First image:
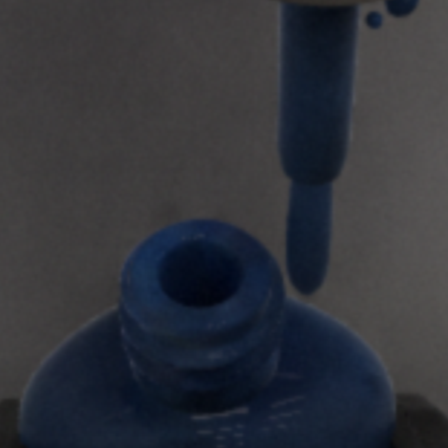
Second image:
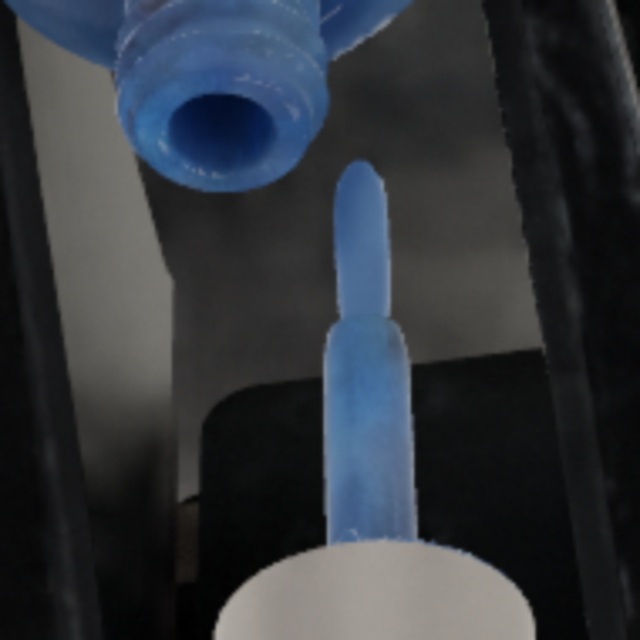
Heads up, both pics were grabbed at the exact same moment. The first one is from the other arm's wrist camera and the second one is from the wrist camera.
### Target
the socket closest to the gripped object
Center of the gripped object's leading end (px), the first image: [306, 288]
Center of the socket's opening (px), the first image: [200, 272]
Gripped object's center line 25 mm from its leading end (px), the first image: [318, 32]
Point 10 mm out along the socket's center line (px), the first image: [197, 185]
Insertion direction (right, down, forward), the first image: [0.01, 0.59, 0.81]
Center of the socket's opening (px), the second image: [221, 133]
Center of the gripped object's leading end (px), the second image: [359, 168]
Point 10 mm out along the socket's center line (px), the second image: [222, 258]
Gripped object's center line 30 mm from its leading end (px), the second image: [372, 569]
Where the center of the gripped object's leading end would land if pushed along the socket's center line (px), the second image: [358, 148]
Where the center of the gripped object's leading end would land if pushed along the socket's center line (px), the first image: [305, 301]
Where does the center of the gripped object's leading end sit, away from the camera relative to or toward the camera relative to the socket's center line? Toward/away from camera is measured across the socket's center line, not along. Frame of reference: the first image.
Toward
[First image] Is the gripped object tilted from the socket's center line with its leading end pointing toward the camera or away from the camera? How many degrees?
Toward, 1°
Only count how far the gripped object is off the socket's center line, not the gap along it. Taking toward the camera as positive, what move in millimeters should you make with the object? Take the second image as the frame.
1.5 mm
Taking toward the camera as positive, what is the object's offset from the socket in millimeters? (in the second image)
-1.5 mm
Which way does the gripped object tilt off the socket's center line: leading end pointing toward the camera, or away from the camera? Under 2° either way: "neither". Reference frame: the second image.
neither
